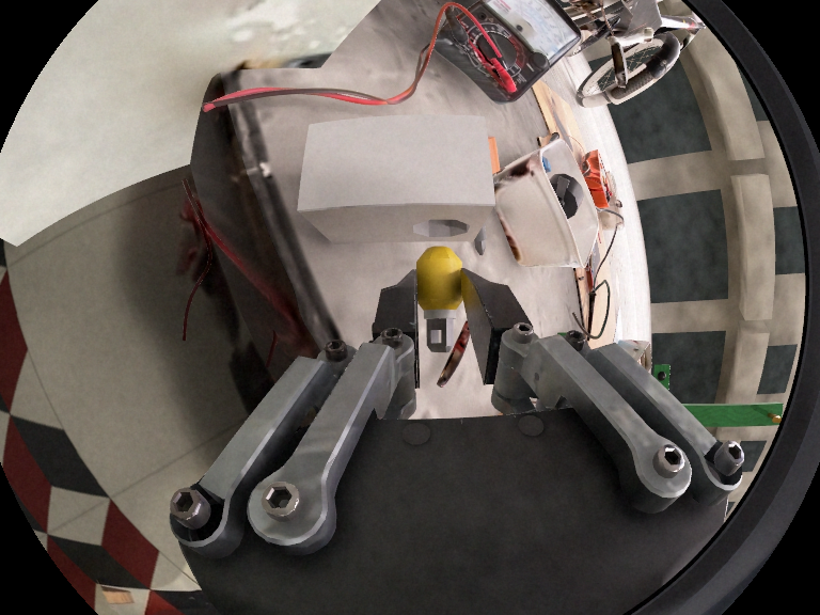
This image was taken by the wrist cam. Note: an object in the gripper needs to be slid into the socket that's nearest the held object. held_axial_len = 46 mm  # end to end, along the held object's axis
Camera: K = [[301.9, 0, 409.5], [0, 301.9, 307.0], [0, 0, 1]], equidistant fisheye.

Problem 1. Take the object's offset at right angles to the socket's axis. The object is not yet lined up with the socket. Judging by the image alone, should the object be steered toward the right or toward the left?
Toward the right

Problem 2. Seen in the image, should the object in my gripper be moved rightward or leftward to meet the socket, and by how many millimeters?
Rightward, 1.6 mm
